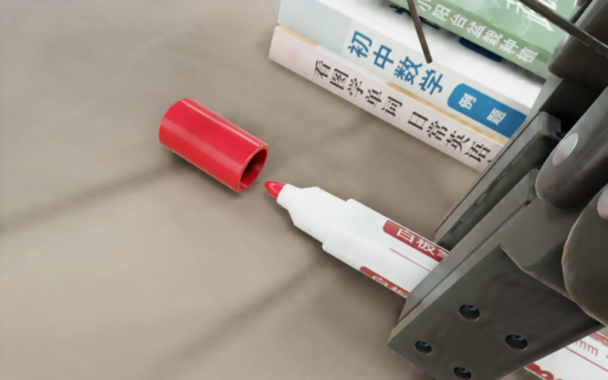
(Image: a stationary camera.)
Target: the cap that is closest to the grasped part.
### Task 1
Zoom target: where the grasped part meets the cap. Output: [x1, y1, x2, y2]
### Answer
[190, 120, 350, 280]
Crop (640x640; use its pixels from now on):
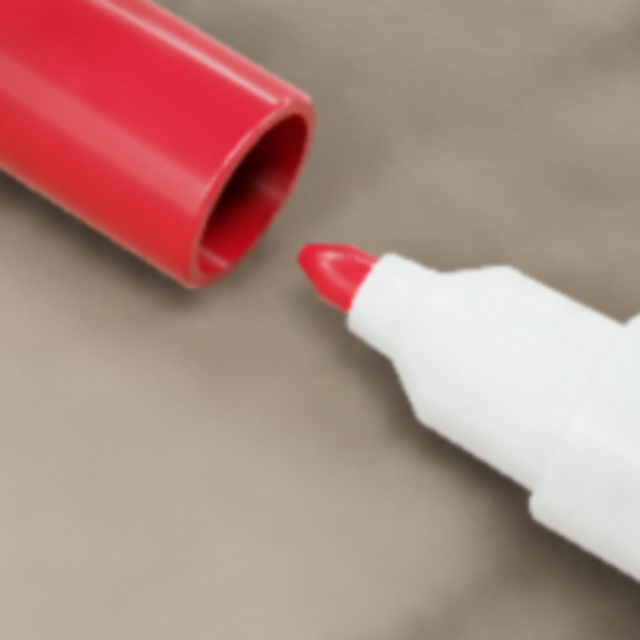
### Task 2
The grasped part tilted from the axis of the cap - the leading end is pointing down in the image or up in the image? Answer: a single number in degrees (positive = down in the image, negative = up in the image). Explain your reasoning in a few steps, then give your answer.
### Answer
Leading end at (303, 253)
20 mm back along its center line: (536, 384)
If it were straight, that would be at (532, 395)
The difference has a component of 11.2 px up in the image
At about 13.93 px/mm, that's 11.2 / 13.93 = 0.8 mm
Its back end leans asin(0.8 / 20) = 2° that way, so its leading end points down in the image
Answer: 2
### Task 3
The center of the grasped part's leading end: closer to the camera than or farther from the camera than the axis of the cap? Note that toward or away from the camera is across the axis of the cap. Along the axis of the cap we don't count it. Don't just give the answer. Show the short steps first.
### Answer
Leading end at (303, 253), cap at (253, 195)
Gap along the axis ≈ 5.2 mm
Pushed straight in, it lands at (246, 217)
Its miss has a component of 5.3 px farther from the camera
Scale that way ≈ 4.09 px/mm
Offset = 5.3 / 4.09 = 1.3 mm
Answer: Farther
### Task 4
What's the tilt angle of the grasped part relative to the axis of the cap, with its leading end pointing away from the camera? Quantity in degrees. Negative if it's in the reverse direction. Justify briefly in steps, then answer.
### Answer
If it were straight, the grasped part would be seen about 75° from end-on
It's seen about 72° from end-on
Its back end leans 75 - 72 = 3° closer to the camera, so its leading end points farther from the camera
Answer: 3
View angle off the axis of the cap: 72°
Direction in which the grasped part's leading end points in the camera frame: [-0.85, -0.47, 0.22]
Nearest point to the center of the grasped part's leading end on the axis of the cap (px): (312, 231)
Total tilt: 4°
